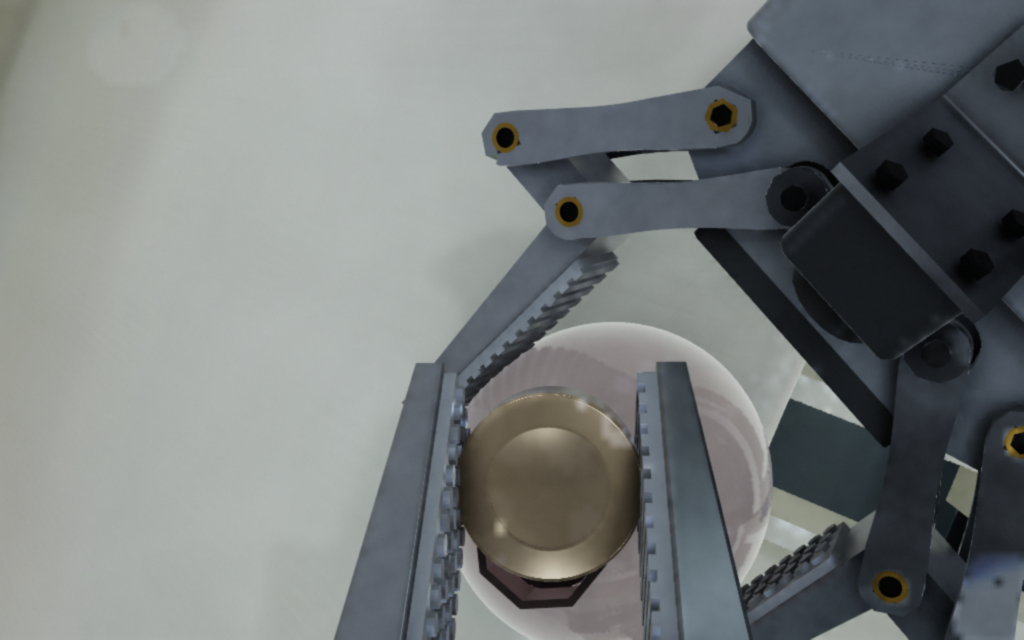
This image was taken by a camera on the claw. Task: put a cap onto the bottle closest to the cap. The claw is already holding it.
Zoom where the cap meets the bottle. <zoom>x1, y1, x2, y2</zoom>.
<zoom>270, 120, 790, 640</zoom>
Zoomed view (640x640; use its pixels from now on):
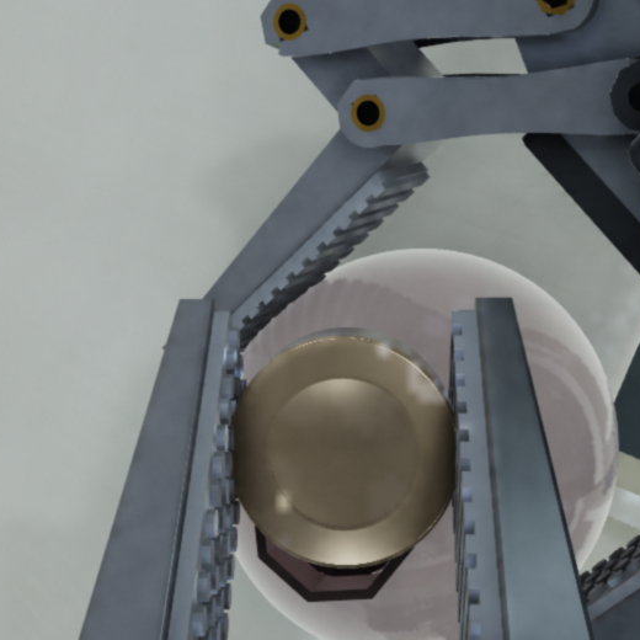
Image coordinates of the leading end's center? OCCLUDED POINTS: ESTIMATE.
[348, 433]
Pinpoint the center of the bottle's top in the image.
[331, 519]
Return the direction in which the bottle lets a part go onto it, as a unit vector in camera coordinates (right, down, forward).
[0.24, 0.03, 0.97]
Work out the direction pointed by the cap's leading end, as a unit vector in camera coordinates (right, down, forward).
[0.08, 0.00, 1.00]
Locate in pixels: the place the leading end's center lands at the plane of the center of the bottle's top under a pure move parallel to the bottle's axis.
[351, 431]
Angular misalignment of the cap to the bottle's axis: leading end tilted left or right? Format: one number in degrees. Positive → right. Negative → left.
-9
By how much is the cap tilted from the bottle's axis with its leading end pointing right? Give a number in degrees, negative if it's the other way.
-9
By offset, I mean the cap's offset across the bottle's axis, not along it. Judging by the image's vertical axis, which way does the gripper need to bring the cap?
Down
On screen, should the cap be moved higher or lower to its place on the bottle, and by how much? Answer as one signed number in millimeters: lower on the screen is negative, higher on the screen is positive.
-12 mm
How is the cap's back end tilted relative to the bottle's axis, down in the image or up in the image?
down
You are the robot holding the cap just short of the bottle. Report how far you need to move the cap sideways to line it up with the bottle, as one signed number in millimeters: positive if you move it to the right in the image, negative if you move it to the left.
-3 mm
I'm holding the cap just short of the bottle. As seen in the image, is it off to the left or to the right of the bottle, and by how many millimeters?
To the right, 3 mm
